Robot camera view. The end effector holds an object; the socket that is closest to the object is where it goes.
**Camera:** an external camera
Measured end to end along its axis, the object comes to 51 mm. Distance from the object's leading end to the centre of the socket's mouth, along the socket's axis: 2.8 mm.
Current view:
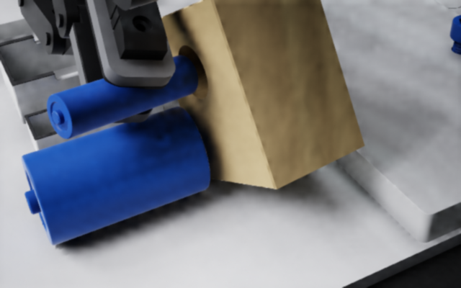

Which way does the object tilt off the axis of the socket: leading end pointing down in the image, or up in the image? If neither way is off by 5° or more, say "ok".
ok

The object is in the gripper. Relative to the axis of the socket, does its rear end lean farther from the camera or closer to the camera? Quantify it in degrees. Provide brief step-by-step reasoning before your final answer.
If it were straight, the object would be seen about 67° from end-on
It's seen about 53° from end-on
Its rear end leans 67 - 53 = 14° closer to the camera, so its leading end points farther from the camera
=> 14° closer

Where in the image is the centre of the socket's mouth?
(192, 72)

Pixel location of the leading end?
(186, 74)

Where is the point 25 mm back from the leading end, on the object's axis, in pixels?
(126, 94)

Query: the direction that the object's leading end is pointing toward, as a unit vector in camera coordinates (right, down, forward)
[0.72, -0.32, 0.62]

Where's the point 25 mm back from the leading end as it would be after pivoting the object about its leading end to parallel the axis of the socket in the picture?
(120, 99)

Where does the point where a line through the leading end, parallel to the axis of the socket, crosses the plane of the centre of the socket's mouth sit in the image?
(192, 71)
